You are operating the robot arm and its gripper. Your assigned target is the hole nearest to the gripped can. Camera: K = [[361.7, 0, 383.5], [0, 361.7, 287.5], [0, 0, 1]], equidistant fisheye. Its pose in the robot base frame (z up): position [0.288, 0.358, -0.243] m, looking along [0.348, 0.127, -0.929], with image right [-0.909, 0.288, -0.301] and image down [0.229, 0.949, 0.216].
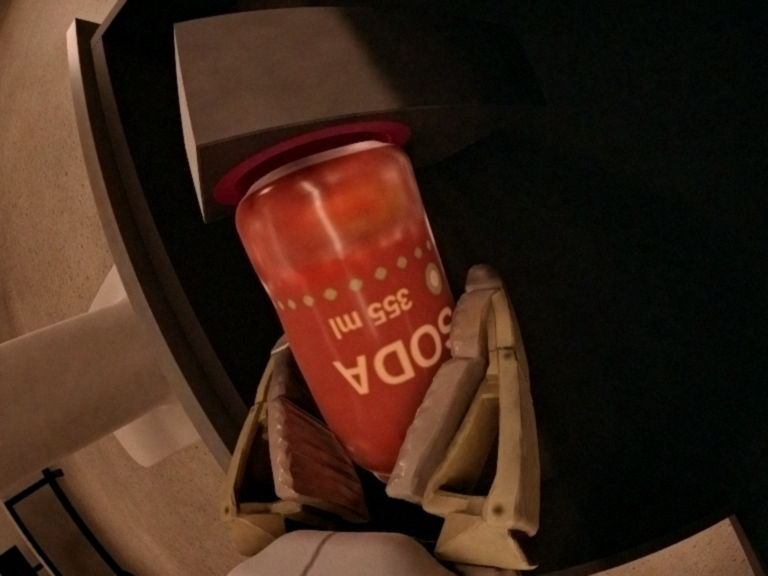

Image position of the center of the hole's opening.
(313, 167)
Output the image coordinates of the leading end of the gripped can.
(313, 167)
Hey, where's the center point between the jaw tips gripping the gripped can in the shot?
(389, 316)
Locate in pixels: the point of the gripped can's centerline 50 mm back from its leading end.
(363, 294)
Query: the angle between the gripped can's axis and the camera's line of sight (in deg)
79.0°
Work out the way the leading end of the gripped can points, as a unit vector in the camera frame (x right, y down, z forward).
[-0.35, -0.92, -0.19]
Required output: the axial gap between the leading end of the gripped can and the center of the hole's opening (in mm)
4.4 mm
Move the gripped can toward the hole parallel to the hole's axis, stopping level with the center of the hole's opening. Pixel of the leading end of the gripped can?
(309, 156)
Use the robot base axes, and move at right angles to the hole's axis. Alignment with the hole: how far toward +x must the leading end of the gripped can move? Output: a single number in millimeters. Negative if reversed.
7.0
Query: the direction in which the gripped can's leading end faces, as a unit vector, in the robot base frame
[0.05, -1.00, 0.08]
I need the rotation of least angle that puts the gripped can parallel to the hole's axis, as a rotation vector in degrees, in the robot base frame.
[5, 0, -1]
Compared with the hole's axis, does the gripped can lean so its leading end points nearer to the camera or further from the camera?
Nearer
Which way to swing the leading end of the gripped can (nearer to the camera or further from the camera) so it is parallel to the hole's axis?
Further
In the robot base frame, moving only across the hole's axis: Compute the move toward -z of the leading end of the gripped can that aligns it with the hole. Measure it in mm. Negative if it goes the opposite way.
14.4
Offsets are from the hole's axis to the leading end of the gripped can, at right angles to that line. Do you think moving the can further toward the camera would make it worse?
Yes
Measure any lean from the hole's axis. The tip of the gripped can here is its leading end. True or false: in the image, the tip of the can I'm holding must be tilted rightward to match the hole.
True
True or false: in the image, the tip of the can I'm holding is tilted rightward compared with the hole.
False
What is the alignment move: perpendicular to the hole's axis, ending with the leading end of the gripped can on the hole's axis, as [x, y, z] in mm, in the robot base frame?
[7.0, 0.2, -14.4]
